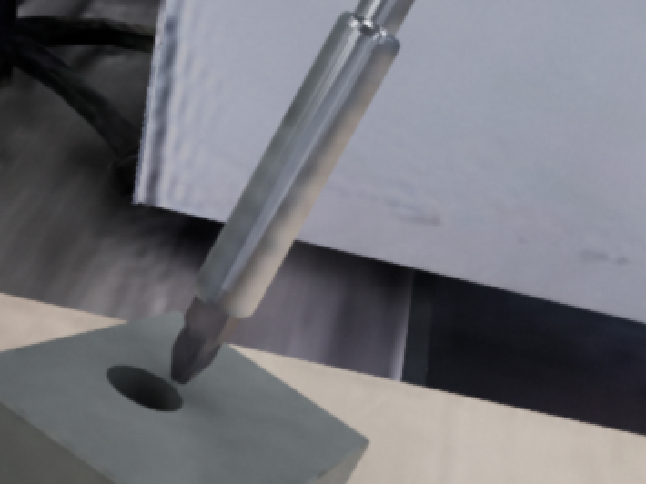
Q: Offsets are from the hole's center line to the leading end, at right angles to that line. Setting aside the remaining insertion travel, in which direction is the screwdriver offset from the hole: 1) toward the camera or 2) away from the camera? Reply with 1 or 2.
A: 2

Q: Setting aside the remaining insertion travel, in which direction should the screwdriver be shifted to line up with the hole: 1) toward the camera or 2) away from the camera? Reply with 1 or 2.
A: 1

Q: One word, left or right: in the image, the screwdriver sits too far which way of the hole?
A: right

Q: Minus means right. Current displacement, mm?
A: -4 mm

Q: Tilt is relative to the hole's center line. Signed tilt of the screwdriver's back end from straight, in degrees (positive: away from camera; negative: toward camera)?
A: +5°

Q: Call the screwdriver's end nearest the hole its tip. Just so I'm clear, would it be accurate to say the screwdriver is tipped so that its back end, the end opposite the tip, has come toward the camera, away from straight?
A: No

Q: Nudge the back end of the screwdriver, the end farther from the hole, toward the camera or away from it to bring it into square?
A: Toward the camera
